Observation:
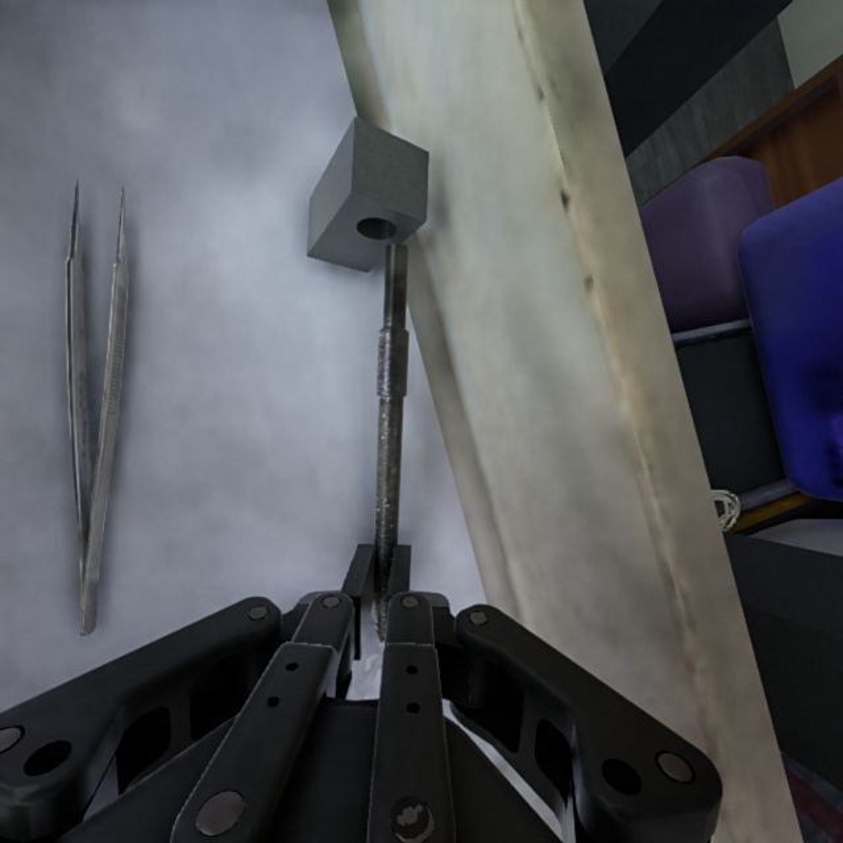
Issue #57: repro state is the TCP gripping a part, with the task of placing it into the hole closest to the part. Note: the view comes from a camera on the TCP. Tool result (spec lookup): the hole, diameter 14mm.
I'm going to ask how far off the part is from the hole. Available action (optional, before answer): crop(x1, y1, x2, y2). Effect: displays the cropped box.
crop(320, 160, 490, 330)
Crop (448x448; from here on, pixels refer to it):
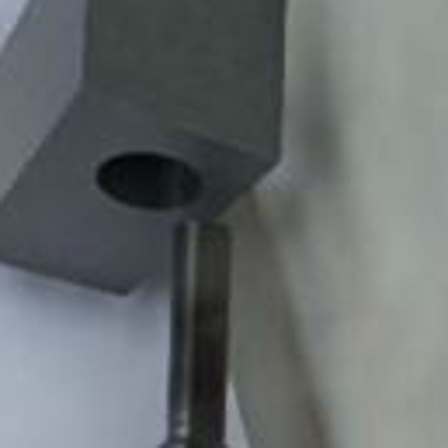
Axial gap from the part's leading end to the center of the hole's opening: 3 mm
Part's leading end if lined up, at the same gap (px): x=149, y=203
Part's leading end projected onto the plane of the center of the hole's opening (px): x=204, y=210
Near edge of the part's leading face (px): x=204, y=219
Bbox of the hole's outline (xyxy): [95, 152, 203, 210]
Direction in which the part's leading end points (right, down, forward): [0.05, -1.00, -0.08]
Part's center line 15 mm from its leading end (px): x=199, y=341
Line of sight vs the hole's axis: 61.1°
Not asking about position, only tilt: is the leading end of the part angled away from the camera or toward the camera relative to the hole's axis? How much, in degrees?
8.4° toward
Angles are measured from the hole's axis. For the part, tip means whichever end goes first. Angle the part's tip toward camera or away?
away
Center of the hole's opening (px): x=149, y=182
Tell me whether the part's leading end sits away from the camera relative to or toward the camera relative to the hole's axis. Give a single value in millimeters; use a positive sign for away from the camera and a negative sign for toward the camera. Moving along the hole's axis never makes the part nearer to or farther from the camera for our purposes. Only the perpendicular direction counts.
6
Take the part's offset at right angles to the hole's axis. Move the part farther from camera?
No
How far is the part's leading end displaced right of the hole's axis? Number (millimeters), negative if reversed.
7
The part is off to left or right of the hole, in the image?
Right
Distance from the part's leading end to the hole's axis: 10 mm
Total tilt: 8.4°
